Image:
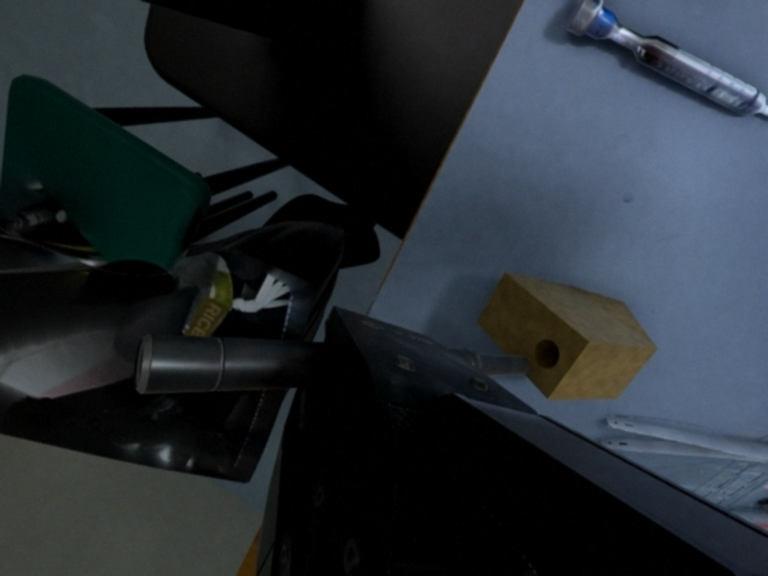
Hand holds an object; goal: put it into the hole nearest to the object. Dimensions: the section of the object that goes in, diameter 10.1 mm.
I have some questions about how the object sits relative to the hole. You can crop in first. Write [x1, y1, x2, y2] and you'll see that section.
[420, 290, 590, 460]
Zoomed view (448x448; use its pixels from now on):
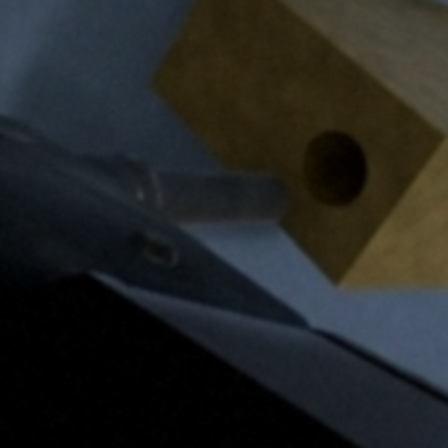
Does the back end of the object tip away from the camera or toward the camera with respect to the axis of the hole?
toward
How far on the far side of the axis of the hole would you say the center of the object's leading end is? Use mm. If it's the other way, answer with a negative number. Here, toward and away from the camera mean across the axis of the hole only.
-0.7
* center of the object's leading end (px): (272, 198)
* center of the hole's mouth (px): (333, 168)
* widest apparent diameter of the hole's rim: 77 px
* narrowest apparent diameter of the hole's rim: 65 px
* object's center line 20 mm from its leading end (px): (182, 197)
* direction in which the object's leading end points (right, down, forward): [0.78, 0.12, 0.62]
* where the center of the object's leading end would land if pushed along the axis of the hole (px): (337, 201)
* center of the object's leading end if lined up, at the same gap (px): (268, 163)
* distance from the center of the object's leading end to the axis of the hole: 4.6 mm
